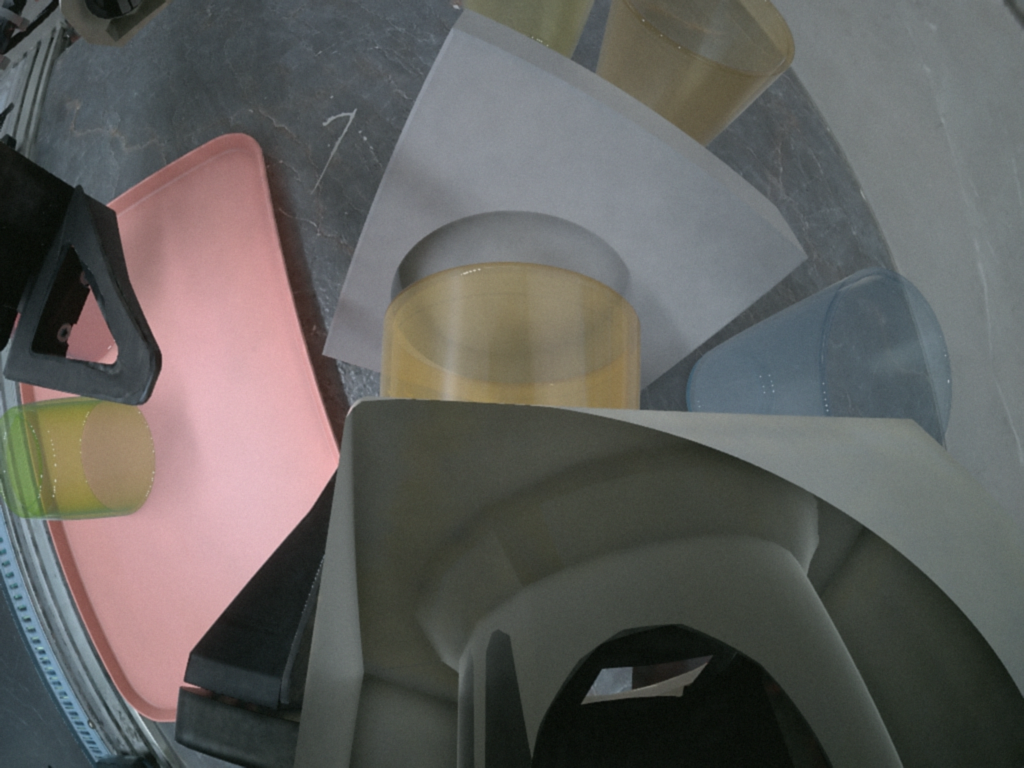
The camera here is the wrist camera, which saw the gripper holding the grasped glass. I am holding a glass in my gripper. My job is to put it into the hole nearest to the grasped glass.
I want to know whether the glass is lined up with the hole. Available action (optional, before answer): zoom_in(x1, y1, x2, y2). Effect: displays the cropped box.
zoom_in(260, 0, 750, 490)
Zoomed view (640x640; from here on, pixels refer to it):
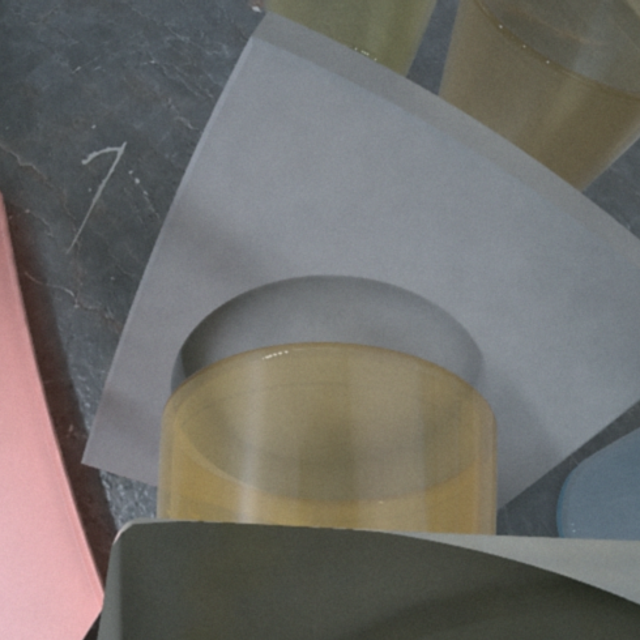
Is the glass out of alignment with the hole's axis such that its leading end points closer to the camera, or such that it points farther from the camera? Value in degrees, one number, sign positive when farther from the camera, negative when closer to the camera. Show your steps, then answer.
If it were straight, the glass would be seen about 49° from end-on
It's seen about 62° from end-on
Its tail end leans 62 - 49 = 13° farther from the camera, so its leading end points closer to the camera
Answer: -13
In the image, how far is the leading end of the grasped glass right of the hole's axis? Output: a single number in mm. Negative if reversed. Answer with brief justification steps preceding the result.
Leading end at (328, 439), hole at (330, 409)
Gap along the axis ≈ 11.2 mm
Pushed straight in, it lands at (329, 408)
Its miss has a component of 0.8 px left
Scale that way ≈ 3.75 px/mm
Offset = 0.8 / 3.75 = 0.2 mm
Answer: -0.2
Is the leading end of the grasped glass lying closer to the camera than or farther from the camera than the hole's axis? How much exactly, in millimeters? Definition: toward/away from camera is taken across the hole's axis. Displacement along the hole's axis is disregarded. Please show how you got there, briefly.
Leading end at (328, 439), hole at (330, 409)
Gap along the axis ≈ 11.2 mm
Pushed straight in, it lands at (329, 408)
Its miss has a component of 1.0 px closer to the camera
Scale that way ≈ 2.57 px/mm
Offset = 1.0 / 2.57 = 0.4 mm
Answer: Closer, 0.4 mm
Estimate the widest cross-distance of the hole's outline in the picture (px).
320 px
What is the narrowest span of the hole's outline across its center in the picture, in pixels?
226 px
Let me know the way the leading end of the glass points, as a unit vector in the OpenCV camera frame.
[0.03, -0.93, 0.38]
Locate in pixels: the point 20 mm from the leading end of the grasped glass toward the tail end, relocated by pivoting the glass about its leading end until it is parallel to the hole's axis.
(327, 504)
